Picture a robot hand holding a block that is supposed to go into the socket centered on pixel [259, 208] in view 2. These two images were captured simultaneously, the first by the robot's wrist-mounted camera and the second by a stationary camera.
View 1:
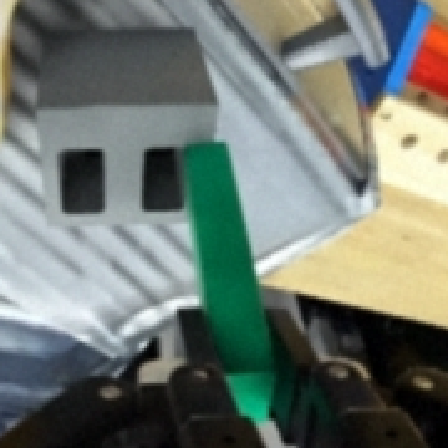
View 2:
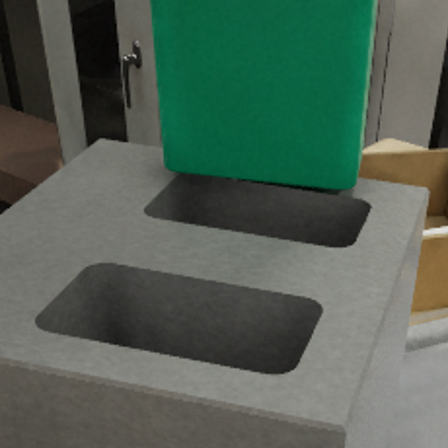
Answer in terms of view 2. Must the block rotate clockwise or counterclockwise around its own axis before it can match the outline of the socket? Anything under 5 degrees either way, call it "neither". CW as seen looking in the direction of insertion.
clockwise

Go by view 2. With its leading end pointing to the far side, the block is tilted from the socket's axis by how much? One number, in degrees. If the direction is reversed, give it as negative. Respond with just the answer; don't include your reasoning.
2

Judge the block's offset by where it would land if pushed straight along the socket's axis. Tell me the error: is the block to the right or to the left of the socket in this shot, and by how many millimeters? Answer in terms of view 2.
To the right, 0.8 millimeters

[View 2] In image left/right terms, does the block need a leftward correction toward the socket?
Yes

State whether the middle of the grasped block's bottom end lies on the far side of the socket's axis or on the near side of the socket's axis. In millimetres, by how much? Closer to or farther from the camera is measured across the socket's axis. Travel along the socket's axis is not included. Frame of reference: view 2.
far side, 14.7 mm
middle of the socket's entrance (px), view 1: x=165, y=180
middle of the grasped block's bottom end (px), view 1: x=206, y=174
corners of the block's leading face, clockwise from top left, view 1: x=183, y=143, x=228, y=140, x=227, y=202, x=186, y=205
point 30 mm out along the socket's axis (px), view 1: x=174, y=242
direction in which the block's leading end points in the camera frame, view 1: [-0.02, -0.76, 0.65]
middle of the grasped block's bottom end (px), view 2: x=265, y=160
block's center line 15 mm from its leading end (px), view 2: x=266, y=53
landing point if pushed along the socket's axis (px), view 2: x=265, y=166
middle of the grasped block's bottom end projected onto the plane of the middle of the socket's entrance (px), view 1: x=206, y=172

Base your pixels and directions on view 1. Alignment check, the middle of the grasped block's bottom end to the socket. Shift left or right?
left

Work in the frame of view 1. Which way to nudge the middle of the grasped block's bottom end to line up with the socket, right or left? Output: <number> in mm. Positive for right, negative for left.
-14.7
